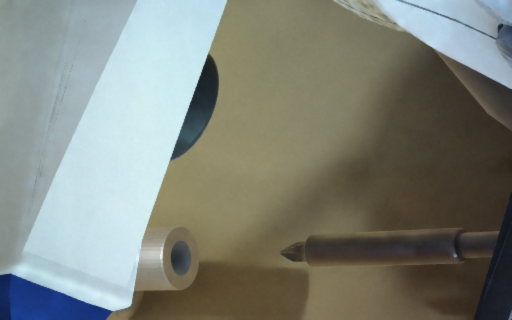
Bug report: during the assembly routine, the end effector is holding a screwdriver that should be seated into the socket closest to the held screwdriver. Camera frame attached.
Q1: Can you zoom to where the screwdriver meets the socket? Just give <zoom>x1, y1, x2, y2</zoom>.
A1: <zoom>80, 20, 380, 320</zoom>
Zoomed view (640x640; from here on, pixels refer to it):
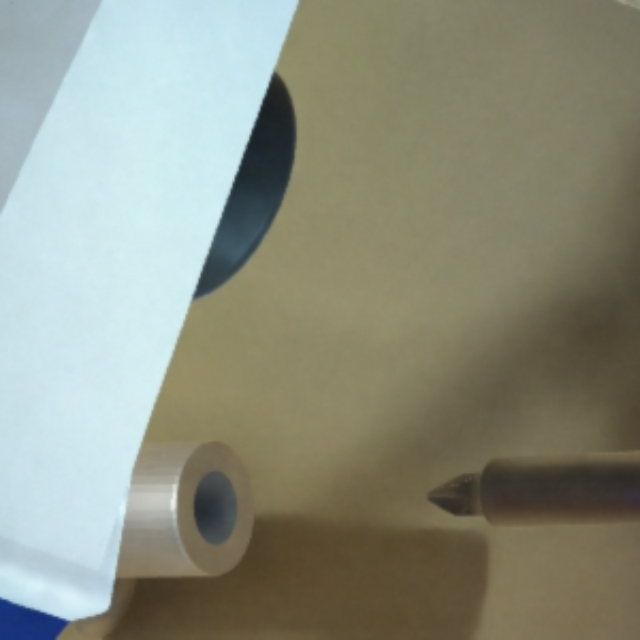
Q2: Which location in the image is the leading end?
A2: (428, 495)
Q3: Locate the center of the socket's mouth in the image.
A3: (215, 508)
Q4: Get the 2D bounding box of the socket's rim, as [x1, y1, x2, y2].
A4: [193, 470, 237, 545]
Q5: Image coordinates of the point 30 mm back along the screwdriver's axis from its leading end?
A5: (617, 488)
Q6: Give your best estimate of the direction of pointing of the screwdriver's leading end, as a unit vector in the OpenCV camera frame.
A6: [-0.80, 0.07, 0.60]
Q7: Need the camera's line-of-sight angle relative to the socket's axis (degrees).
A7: 54 degrees
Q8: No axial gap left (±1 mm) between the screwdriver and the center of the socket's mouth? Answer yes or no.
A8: No
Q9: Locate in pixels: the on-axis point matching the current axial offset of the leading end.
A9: (398, 503)
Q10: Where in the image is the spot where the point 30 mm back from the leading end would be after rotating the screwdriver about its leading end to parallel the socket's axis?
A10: (625, 490)
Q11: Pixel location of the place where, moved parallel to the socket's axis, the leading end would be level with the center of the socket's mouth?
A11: (247, 500)
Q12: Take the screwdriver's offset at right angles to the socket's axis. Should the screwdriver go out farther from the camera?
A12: No
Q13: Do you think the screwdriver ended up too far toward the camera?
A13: No
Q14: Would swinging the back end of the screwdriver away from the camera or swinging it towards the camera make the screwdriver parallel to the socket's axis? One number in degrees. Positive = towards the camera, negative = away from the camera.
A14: -4
